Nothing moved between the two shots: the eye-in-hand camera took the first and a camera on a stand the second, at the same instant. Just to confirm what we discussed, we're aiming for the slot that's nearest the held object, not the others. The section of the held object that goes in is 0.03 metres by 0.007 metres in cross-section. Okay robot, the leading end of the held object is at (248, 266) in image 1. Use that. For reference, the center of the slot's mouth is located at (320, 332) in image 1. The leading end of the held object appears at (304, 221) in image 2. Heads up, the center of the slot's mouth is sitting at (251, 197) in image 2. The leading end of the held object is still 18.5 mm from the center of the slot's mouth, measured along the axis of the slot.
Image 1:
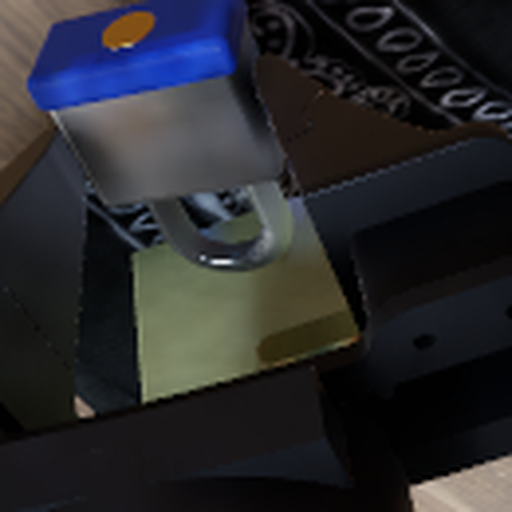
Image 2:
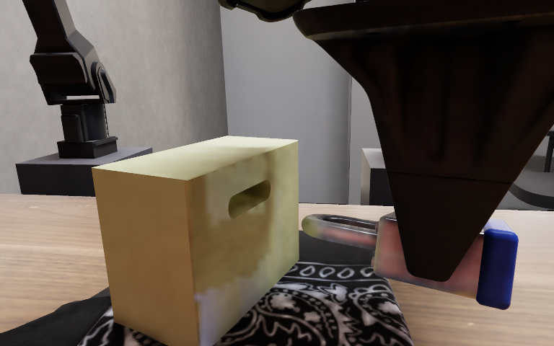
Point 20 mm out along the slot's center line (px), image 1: (294, 281)
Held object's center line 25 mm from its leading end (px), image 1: (210, 193)
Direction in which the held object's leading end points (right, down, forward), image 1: [0.35, 0.79, 0.49]
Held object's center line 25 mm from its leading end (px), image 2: (365, 232)
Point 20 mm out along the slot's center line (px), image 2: (297, 204)
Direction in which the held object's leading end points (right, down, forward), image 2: [-0.88, -0.11, 0.47]
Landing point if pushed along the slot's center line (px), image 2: (264, 214)
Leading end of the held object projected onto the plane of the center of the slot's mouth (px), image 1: (273, 313)

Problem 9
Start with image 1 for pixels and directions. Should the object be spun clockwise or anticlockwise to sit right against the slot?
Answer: anticlockwise

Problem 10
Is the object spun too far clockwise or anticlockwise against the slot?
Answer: clockwise

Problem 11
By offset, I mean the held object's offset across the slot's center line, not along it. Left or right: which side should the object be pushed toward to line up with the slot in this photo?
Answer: right

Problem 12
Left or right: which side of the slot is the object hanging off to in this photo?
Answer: left

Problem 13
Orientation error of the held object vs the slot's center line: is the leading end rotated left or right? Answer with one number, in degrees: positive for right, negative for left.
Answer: -1

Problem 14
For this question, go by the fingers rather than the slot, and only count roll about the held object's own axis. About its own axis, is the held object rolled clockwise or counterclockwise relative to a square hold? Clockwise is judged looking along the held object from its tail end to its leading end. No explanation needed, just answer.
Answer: Clockwise

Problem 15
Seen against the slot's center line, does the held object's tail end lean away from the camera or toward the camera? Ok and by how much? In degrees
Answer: 0°

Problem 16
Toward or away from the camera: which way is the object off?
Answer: Away from the camera

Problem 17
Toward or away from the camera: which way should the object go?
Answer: Toward the camera
